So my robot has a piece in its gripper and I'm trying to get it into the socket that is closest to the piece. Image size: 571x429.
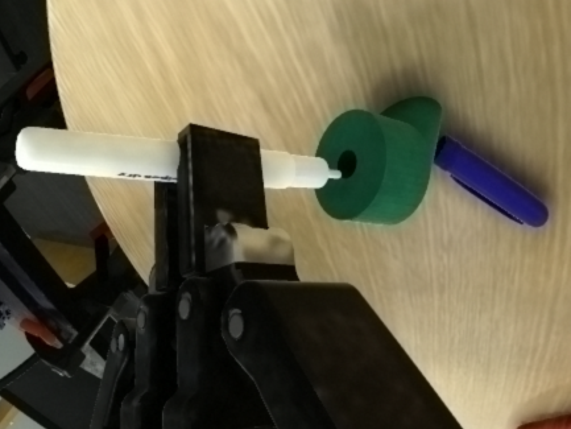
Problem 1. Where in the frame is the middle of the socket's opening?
(346, 164)
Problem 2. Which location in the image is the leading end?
(340, 174)
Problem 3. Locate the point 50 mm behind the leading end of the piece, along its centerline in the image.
(213, 164)
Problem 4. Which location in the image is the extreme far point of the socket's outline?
(337, 162)
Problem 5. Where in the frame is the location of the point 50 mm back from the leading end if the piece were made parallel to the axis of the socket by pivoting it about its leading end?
(206, 148)
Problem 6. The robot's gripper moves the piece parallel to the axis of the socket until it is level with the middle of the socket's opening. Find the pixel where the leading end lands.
(355, 177)
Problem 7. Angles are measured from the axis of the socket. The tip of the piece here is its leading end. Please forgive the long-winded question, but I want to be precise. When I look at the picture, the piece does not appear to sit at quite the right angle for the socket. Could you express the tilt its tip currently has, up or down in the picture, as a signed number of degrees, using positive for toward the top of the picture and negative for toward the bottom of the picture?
+4°
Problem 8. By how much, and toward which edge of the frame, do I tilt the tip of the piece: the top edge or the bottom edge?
4° toward the bottom edge
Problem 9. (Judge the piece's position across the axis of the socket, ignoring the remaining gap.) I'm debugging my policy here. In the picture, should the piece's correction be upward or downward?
Upward
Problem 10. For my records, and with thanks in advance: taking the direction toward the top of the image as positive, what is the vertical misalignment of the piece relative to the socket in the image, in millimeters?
-3.9 mm
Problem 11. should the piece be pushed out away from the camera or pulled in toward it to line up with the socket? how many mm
pushed out away from the camera, 5.9 mm
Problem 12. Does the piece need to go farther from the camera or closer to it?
Farther from the camera, by 5.9 mm.
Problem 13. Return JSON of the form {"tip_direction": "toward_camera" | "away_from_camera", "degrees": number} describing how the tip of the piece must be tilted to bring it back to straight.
{"tip_direction": "toward_camera", "degrees": 7}
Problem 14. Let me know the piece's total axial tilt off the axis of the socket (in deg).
8 deg
